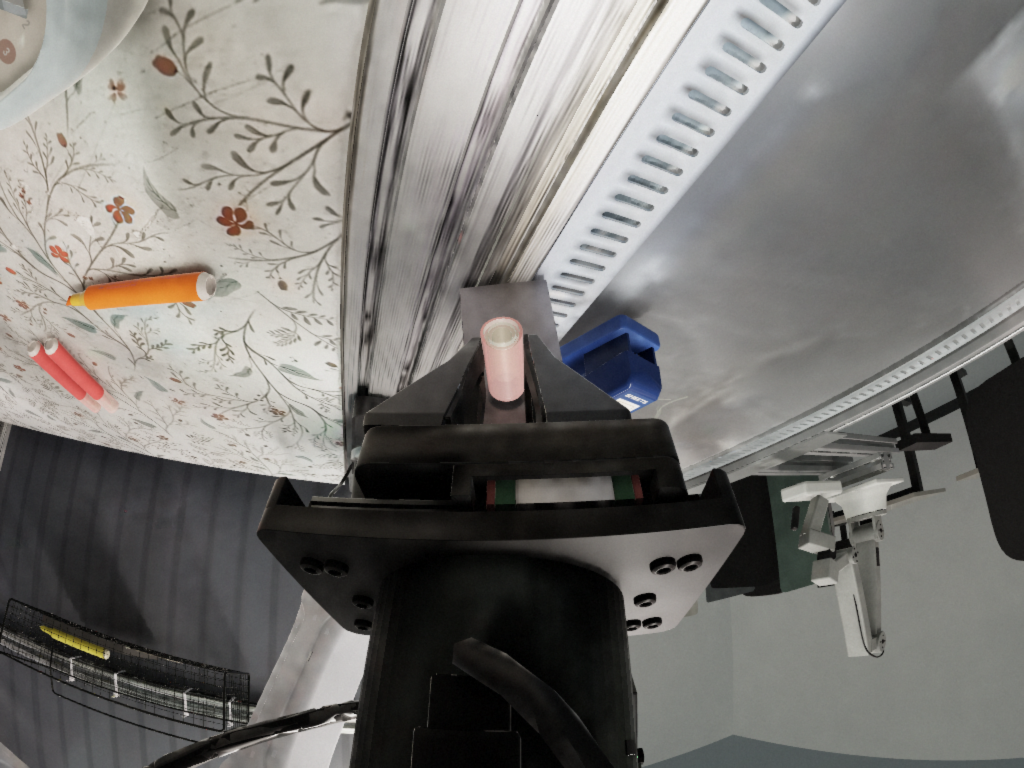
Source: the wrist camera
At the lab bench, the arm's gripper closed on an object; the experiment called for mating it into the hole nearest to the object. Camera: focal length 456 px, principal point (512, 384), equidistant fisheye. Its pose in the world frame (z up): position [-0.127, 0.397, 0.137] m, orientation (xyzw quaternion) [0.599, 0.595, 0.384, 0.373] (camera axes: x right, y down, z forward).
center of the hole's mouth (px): (506, 391)
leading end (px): (506, 385)
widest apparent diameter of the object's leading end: 37 px
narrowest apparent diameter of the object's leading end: 31 px
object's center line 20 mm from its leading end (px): (503, 357)
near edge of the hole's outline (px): (507, 410)
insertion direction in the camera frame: [0.01, 0.43, 0.90]
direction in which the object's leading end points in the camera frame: [0.04, 0.53, 0.85]
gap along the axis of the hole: 4.9 mm
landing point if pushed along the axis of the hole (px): (506, 390)

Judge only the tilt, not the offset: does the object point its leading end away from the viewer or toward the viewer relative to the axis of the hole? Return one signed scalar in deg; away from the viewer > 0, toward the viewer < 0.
-7.0

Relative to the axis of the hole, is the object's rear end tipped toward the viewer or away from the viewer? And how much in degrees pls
away, 7.0°

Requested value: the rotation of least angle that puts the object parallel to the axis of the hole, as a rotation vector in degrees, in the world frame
[0, 7, -2]

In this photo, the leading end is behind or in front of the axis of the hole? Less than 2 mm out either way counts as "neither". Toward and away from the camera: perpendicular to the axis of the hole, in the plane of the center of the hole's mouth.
neither

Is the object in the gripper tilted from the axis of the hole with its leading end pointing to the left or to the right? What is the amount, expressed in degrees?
right, 1.2°

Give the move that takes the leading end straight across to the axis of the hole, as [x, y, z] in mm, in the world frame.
[0.0, -0.2, 0.2]
